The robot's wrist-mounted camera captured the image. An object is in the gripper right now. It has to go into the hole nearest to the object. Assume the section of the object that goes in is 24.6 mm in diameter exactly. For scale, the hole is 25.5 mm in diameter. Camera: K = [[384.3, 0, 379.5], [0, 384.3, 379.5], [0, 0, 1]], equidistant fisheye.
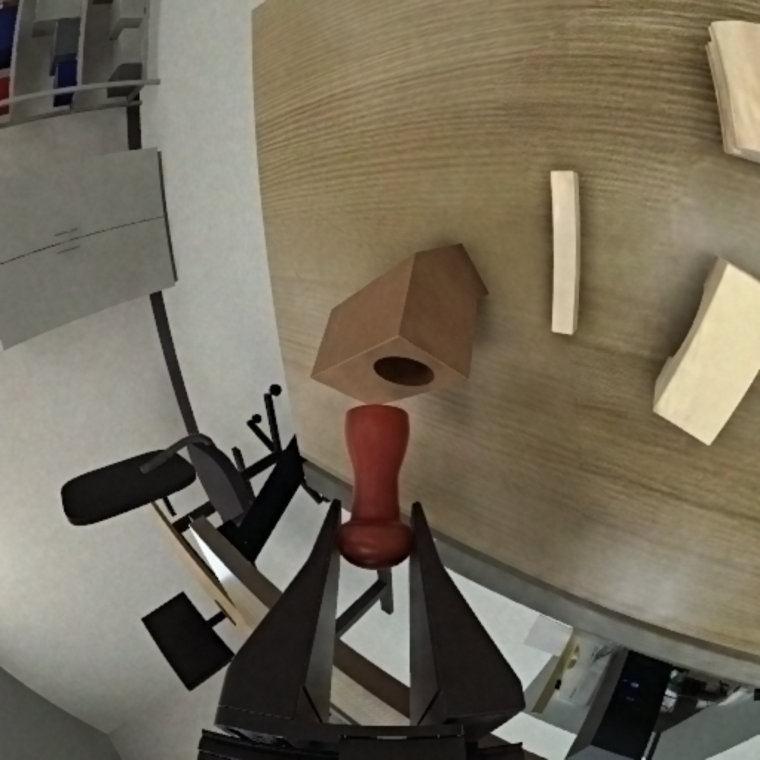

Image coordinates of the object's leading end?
[377, 414]
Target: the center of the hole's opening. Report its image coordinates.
[403, 372]
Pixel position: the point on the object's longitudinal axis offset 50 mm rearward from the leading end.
[374, 548]
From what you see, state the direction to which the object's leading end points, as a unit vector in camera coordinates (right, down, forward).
[0.01, -0.92, 0.40]
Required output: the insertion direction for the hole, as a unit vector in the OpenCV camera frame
[0.20, -0.89, 0.41]
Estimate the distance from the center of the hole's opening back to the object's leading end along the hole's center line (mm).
21.4 mm
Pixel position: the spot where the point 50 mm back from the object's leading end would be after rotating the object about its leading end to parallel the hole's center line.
[348, 545]
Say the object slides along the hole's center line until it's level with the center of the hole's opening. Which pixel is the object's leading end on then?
[388, 365]
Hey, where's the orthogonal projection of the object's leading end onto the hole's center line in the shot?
[394, 421]
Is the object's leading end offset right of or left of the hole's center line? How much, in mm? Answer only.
left, 6.9 mm
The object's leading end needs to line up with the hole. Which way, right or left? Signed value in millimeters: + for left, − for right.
-6.9
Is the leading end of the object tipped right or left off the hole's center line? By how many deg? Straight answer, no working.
left, 11 degrees
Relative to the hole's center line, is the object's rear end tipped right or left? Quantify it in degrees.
right, 11 degrees
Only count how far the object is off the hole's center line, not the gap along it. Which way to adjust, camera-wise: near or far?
Far.
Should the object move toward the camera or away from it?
away
